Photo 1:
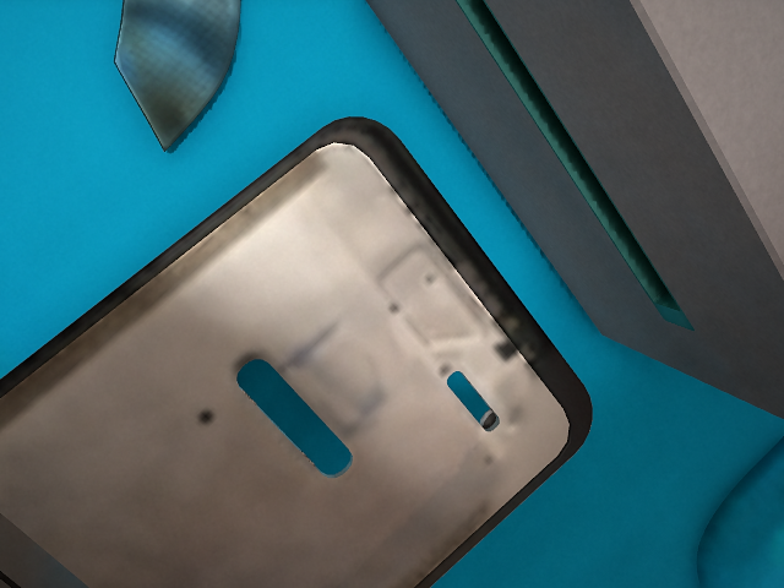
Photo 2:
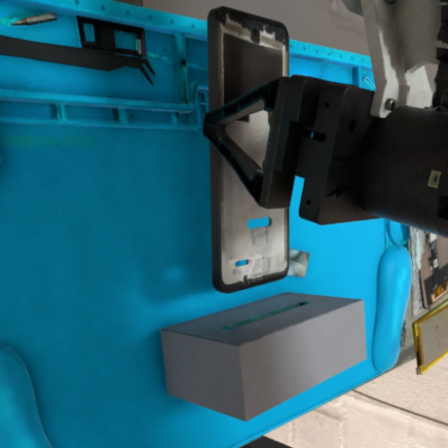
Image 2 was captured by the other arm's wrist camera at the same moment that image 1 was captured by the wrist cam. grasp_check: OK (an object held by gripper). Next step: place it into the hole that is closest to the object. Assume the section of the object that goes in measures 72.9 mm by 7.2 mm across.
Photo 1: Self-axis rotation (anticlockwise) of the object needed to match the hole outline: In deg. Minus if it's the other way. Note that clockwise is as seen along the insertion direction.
-5
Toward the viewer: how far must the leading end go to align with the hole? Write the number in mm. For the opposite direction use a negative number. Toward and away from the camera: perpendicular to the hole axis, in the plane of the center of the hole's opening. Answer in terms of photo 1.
6.9
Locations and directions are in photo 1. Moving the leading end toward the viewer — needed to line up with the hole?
yes
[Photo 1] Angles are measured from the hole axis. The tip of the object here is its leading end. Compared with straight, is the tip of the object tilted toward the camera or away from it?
The tip is tilted 4° away from the camera.
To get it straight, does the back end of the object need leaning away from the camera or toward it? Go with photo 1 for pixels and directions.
Away from the camera
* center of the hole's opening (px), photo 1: (565, 149)
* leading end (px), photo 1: (490, 268)
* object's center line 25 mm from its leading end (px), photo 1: (383, 363)
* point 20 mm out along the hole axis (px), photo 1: (477, 228)
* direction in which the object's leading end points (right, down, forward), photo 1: [0.75, -0.65, 0.14]
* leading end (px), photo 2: (253, 285)
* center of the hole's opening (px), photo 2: (269, 314)
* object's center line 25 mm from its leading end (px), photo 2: (253, 248)
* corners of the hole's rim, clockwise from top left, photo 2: (225, 326), (299, 302), (307, 303), (234, 328)
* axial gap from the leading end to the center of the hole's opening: 21.3 mm
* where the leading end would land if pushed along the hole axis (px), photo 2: (256, 316)
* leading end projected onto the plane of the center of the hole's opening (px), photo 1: (579, 189)
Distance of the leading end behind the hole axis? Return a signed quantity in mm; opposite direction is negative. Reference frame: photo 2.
-3.5
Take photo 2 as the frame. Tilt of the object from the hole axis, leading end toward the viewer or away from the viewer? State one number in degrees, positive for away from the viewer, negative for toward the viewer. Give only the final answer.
1
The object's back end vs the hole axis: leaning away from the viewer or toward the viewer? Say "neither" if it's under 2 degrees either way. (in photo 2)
neither
